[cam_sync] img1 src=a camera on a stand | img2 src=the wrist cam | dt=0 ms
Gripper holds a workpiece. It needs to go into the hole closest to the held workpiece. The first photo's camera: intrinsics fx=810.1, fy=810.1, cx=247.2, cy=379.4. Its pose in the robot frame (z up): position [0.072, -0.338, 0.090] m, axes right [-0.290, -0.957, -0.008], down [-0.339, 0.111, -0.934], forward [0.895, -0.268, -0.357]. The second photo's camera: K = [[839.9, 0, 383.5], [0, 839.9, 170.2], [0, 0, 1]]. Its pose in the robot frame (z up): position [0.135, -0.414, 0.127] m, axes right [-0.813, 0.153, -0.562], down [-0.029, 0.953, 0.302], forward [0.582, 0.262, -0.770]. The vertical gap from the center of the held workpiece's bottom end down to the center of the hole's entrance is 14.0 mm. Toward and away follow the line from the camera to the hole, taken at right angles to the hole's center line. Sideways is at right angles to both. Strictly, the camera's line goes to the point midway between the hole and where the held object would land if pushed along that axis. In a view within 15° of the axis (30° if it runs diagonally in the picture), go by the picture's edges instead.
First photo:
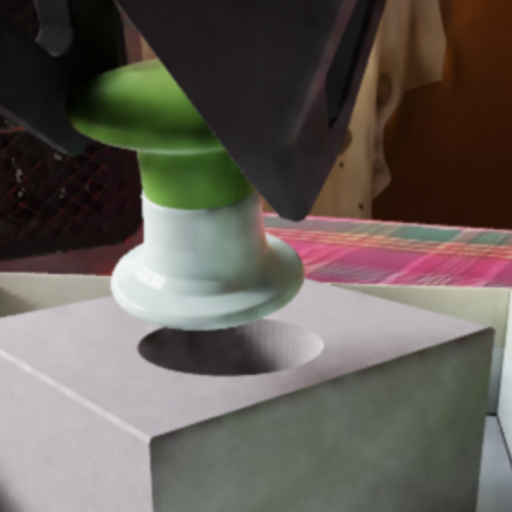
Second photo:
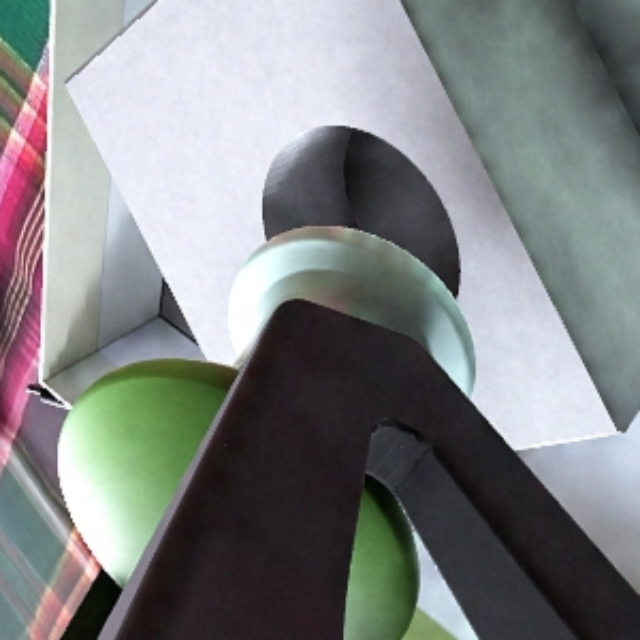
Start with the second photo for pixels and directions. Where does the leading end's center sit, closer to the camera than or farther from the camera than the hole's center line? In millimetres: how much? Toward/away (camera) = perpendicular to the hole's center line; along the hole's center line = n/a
4.2 mm closer
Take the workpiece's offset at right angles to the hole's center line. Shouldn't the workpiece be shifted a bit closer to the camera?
No
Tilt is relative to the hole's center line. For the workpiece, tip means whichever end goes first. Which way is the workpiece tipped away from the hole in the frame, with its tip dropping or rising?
rising
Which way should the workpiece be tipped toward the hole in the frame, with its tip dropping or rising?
dropping
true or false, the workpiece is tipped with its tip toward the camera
false
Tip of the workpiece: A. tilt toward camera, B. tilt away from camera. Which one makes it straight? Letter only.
A
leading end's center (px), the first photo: [208, 280]
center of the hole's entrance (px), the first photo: [230, 343]
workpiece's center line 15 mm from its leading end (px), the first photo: [201, 193]
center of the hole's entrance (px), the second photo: [353, 243]
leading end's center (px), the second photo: [351, 338]
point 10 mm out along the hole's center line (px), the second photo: [307, 272]
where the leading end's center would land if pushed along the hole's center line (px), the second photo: [414, 290]
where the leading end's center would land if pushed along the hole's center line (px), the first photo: [210, 362]
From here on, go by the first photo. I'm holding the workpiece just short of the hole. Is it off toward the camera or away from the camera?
It's off toward the camera.
